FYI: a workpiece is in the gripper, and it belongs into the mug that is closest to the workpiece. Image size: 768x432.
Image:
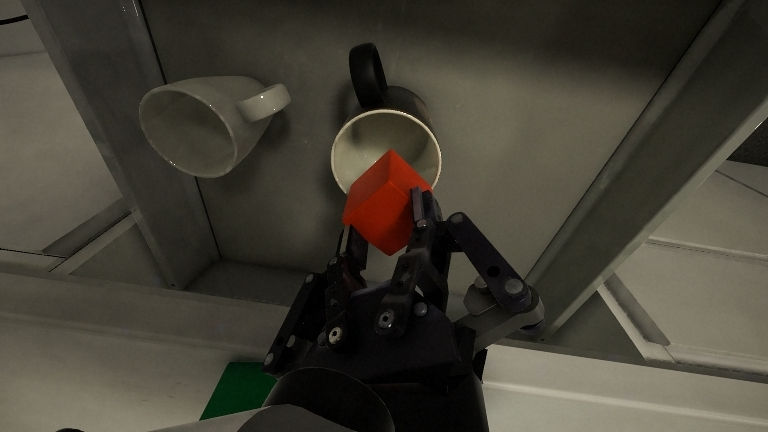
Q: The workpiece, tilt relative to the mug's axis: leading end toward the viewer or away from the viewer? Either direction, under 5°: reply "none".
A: none
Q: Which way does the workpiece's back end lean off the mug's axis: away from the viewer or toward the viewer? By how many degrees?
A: away, 1.5°
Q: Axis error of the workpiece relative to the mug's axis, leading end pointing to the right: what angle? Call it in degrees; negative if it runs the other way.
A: -1.8
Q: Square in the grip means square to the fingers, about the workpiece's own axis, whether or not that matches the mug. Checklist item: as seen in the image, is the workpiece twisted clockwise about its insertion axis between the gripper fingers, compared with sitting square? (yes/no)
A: No
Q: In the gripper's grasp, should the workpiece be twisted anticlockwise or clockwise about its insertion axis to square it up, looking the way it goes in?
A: Clockwise
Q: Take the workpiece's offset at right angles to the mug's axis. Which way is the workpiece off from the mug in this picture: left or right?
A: right
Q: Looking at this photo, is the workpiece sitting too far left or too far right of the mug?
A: It's sitting too far right.
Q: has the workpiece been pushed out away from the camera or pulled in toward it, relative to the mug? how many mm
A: pushed out away from the camera, 16.4 mm
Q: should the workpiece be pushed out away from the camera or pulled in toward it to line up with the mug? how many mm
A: pulled in toward the camera, 16.4 mm
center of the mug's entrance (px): (385, 166)
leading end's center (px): (391, 186)
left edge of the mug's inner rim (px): (333, 160)
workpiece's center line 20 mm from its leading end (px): (390, 199)
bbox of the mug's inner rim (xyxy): [333, 113, 438, 209]
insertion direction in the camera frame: [0.07, -0.59, 0.80]
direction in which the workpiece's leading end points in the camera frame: [0.04, -0.62, 0.79]
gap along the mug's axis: 1.7 mm
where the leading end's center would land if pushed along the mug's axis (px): (391, 185)
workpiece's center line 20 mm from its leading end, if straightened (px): (390, 198)
